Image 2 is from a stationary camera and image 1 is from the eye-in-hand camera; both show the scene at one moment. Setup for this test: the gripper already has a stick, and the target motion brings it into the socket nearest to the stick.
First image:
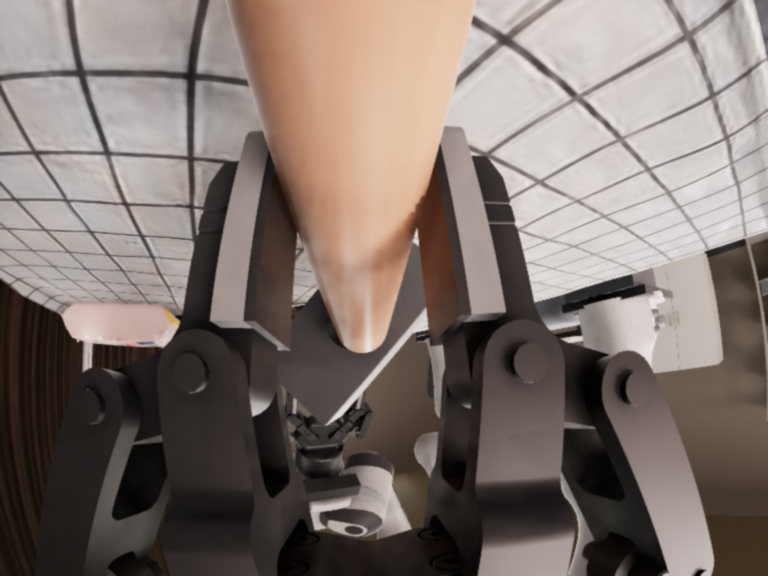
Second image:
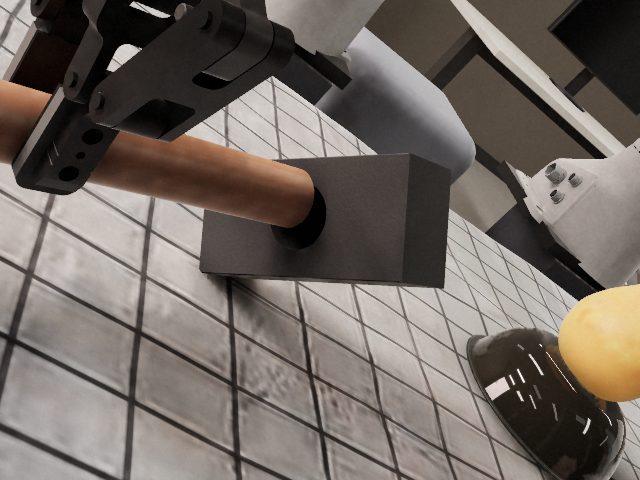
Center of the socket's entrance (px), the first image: (352, 321)
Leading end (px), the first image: (362, 328)
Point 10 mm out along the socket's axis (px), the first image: (348, 318)
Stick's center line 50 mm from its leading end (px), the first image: (360, 299)
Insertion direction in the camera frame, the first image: [0.10, 0.23, 0.97]
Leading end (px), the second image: (293, 198)
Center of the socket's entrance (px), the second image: (297, 215)
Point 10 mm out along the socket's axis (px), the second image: (284, 212)
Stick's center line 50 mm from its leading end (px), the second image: (202, 173)
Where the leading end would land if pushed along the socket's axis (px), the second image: (297, 199)
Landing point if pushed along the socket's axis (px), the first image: (362, 328)

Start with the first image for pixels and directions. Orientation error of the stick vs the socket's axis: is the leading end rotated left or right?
Left

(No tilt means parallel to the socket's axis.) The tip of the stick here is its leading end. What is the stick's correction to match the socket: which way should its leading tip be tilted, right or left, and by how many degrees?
Right, 9 degrees

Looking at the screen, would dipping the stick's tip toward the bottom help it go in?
No

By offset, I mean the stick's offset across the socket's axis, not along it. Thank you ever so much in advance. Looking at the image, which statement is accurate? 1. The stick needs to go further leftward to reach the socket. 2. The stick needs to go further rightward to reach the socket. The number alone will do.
1

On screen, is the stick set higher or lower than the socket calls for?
lower

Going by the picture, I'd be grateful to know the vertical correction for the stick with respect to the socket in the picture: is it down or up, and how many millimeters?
Up, 4.1 mm

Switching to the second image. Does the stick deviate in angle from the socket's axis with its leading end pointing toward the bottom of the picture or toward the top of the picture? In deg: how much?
Down, 1 degree

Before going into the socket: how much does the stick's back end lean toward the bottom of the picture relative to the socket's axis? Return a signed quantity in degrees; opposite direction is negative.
-1
